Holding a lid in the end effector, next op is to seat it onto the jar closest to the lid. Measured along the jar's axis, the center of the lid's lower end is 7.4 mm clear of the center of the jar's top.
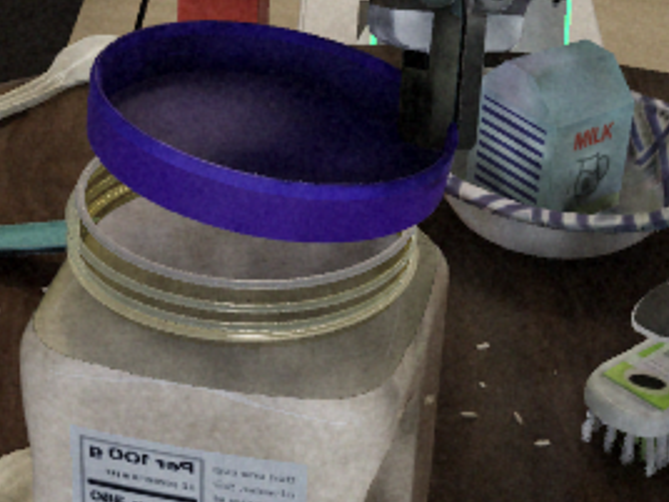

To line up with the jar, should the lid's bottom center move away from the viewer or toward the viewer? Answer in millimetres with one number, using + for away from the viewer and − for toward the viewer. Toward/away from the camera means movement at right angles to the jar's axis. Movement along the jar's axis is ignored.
-7.4
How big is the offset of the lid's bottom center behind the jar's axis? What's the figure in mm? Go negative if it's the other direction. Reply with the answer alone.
7.4
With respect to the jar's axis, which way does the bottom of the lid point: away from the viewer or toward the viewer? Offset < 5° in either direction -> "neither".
neither
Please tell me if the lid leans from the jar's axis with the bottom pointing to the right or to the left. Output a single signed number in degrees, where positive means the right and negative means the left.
-7
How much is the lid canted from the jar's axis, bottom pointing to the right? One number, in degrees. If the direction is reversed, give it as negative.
-7
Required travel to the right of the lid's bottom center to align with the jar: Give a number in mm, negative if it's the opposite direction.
-4.5
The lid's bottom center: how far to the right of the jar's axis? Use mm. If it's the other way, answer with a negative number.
4.5
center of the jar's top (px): (252, 192)
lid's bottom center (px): (271, 154)
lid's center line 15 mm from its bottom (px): (280, 105)
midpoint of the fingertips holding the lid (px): (436, 142)
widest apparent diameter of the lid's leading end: 362 px
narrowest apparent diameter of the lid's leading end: 159 px
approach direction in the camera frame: [-0.18, 0.84, 0.51]
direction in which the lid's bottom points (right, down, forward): [-0.28, 0.84, 0.46]
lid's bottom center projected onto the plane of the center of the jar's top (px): (270, 179)
